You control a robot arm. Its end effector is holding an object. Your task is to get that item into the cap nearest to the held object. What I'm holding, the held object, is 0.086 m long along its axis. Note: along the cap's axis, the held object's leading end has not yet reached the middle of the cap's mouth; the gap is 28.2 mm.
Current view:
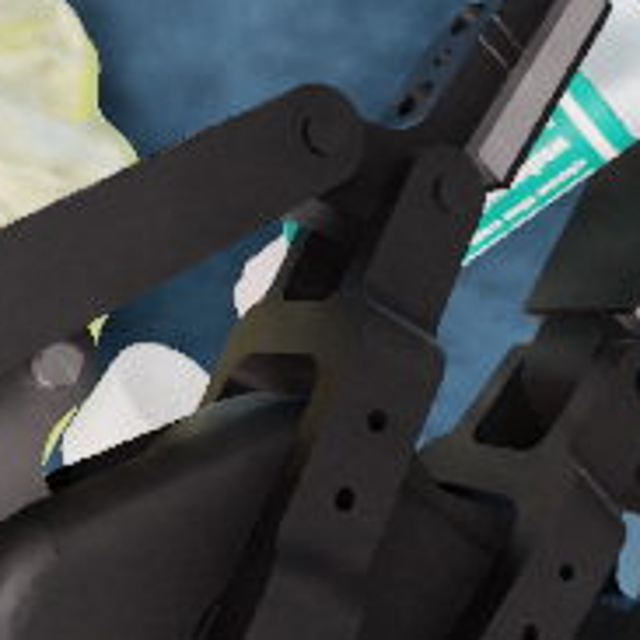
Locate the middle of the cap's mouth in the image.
(173, 390)
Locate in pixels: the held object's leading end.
(268, 321)
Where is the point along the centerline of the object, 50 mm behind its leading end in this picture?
(477, 162)
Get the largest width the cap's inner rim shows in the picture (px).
111 px
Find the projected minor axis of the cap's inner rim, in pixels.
65 px
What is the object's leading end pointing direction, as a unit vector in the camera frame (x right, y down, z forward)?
[-0.75, 0.57, 0.33]
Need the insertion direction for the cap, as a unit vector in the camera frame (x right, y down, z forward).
[-0.59, 0.71, 0.39]
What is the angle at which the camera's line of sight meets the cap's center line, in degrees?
55°
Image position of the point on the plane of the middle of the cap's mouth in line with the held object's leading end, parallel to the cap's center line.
(191, 416)
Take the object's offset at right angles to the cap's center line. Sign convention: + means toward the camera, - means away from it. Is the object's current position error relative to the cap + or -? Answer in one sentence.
The error is +.
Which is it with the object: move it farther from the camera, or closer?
Move it farther from the camera, 3.4 mm.
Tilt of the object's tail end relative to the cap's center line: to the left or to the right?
right
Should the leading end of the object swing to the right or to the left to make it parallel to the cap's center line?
right
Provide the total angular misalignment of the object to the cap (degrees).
13°
